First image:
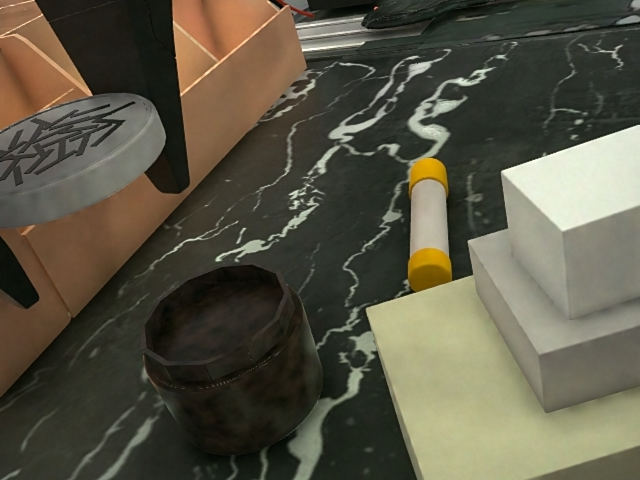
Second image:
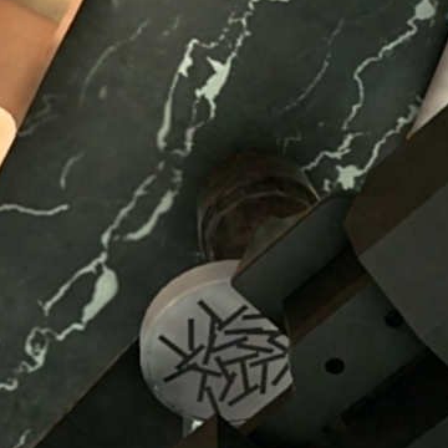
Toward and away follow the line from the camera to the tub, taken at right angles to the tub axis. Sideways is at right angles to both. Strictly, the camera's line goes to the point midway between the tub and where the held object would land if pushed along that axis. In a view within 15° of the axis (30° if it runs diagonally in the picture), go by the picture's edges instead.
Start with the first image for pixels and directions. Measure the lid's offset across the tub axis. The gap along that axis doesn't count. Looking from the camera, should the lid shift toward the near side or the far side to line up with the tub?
Near side

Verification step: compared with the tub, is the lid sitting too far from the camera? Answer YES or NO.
YES

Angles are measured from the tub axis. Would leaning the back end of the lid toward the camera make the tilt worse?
Yes

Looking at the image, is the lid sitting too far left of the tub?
Yes

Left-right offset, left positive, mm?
16.5 mm

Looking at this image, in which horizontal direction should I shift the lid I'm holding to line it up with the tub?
To the right.
